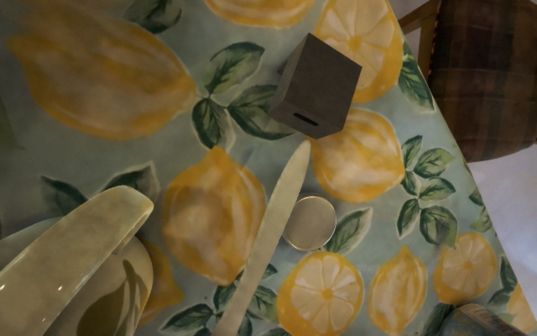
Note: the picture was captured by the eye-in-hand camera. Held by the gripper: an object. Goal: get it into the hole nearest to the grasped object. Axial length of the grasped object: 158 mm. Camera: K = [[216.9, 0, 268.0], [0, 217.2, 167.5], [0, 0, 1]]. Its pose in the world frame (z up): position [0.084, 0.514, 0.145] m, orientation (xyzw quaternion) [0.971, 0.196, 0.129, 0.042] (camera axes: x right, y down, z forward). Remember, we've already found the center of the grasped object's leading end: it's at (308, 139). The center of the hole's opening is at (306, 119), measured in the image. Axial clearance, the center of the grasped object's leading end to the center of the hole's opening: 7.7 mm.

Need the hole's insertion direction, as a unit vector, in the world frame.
[0.00, 0.98, -0.20]
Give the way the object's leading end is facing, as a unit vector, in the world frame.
[-0.01, 1.00, -0.02]
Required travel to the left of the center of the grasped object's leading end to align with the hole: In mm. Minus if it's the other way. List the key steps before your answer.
Leading end at (308, 139), hole at (306, 119)
Gap along the axis ≈ 7.7 mm
Pushed straight in, it lands at (313, 125)
Its miss has a component of 8.6 px to the right
Scale that way ≈ 2.11 px/mm
Offset = 8.6 / 2.11 = 4.1 mm
Answer: 4.1
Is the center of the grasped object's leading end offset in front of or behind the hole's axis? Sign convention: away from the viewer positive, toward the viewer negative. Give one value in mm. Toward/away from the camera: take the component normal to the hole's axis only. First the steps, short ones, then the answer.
Leading end at (308, 139), hole at (306, 119)
Gap along the axis ≈ 7.7 mm
Pushed straight in, it lands at (313, 125)
Its miss has a component of 3.6 px away from the viewer
Scale that way ≈ 0.88 px/mm
Offset = 3.6 / 0.88 = 4.1 mm
Answer: 4.1
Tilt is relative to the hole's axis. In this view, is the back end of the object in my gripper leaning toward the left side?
Yes
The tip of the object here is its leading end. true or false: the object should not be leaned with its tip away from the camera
false
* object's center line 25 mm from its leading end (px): (288, 188)
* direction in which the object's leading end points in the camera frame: [0.38, -0.92, -0.02]
